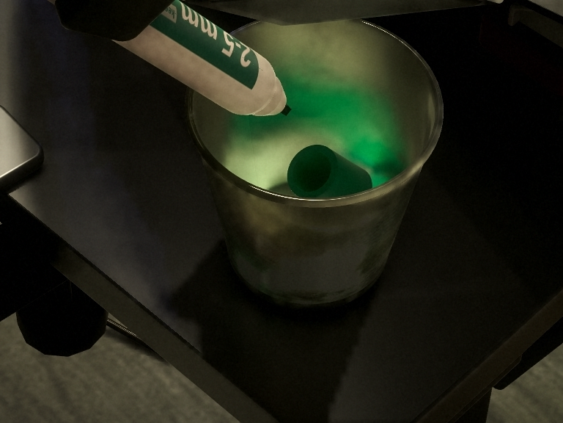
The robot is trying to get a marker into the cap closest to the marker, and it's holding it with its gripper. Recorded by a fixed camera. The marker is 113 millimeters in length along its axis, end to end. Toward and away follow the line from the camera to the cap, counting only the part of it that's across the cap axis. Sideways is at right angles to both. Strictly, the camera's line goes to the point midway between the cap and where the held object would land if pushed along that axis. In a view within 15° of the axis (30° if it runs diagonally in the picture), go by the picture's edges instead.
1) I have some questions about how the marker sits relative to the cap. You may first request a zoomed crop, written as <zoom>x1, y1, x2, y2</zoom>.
<zoom>200, 30, 380, 210</zoom>
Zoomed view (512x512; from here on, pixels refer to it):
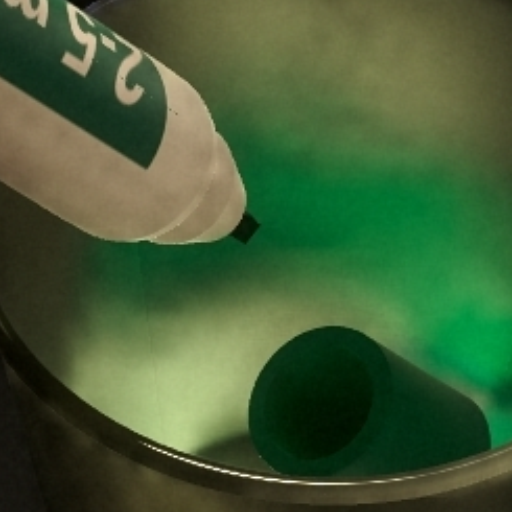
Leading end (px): [242, 223]
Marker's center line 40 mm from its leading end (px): [30, 88]
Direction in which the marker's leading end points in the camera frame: [0.48, 0.26, 0.84]
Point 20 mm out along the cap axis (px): [221, 333]
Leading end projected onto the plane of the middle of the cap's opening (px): [382, 327]
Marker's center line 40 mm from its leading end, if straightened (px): [28, 63]

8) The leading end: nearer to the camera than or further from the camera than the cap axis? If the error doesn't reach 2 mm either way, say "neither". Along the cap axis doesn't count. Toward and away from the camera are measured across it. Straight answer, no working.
neither

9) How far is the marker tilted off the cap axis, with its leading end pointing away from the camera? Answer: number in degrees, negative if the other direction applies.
3

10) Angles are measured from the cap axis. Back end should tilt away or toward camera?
away

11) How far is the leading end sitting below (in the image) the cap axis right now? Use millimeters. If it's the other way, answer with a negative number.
-9.7

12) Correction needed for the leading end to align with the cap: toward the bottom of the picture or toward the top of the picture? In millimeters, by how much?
Down, 9.7 mm
